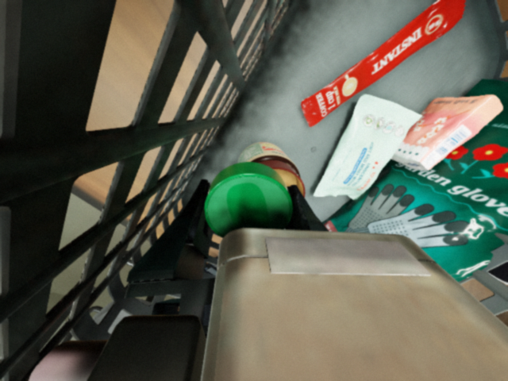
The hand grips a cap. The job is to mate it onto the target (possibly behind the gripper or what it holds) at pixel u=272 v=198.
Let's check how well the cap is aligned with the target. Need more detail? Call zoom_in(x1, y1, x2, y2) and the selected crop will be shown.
zoom_in(140, 100, 360, 320)
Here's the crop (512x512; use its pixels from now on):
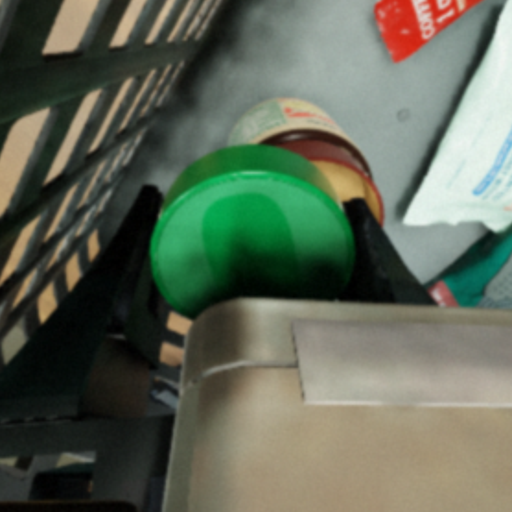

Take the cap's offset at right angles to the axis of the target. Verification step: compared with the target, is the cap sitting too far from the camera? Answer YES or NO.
NO

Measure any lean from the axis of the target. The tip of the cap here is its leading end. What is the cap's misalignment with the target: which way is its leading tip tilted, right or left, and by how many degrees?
Right, 2 degrees

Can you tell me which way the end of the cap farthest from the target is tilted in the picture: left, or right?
Left

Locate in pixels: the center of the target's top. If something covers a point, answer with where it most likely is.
(308, 228)

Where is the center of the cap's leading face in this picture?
(252, 230)

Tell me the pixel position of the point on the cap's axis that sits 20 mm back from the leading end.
(253, 264)

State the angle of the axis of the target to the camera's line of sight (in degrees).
34°

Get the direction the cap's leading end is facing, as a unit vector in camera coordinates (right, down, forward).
[-0.05, -0.50, 0.86]

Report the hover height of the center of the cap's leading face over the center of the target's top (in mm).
3 mm

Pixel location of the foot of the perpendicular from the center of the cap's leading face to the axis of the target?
(310, 232)

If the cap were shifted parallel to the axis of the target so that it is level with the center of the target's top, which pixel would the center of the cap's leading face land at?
(252, 226)
